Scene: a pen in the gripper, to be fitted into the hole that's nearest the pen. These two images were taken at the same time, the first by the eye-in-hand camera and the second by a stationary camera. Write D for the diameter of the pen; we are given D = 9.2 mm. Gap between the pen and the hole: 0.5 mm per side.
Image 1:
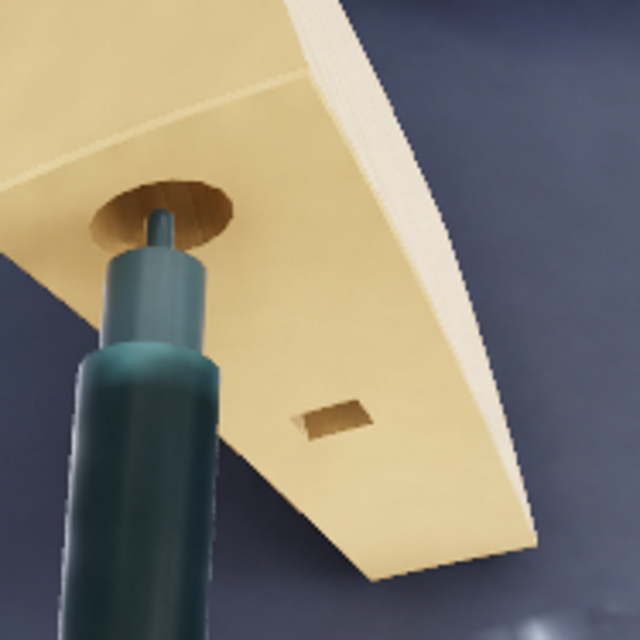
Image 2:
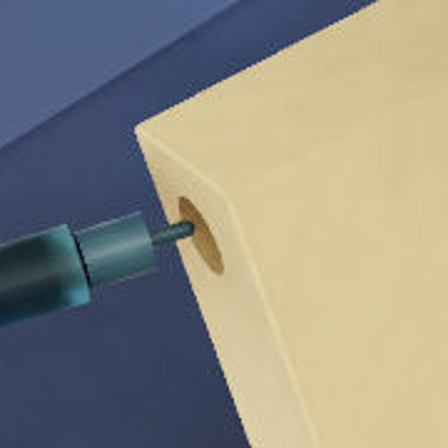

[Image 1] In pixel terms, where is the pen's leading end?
(161, 210)

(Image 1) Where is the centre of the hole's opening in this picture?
(161, 220)

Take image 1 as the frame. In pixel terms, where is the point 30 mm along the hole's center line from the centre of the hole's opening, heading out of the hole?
(249, 587)

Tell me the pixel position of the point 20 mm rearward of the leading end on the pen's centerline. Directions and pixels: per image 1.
(144, 452)

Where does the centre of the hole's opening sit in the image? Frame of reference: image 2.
(201, 235)

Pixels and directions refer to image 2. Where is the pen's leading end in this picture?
(195, 225)

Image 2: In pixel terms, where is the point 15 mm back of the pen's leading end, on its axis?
(68, 265)

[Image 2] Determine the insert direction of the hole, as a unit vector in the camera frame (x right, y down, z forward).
[0.85, -0.45, 0.26]

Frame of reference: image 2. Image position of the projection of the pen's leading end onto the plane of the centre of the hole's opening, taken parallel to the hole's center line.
(198, 224)

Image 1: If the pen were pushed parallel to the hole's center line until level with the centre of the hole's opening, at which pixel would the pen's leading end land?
(159, 206)

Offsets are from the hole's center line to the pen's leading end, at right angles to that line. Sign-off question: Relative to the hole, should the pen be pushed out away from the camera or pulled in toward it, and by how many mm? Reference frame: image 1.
Out away from the camera, 1.9 mm

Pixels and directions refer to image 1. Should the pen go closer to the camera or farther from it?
Farther

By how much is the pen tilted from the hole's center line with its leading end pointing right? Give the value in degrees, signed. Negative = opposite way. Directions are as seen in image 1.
14

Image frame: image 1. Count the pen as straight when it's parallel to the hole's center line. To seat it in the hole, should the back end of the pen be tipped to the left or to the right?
right

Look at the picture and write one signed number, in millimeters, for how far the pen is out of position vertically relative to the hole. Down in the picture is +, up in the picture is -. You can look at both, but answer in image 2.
-1.3 mm

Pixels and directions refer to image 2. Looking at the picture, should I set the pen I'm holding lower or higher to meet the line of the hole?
lower
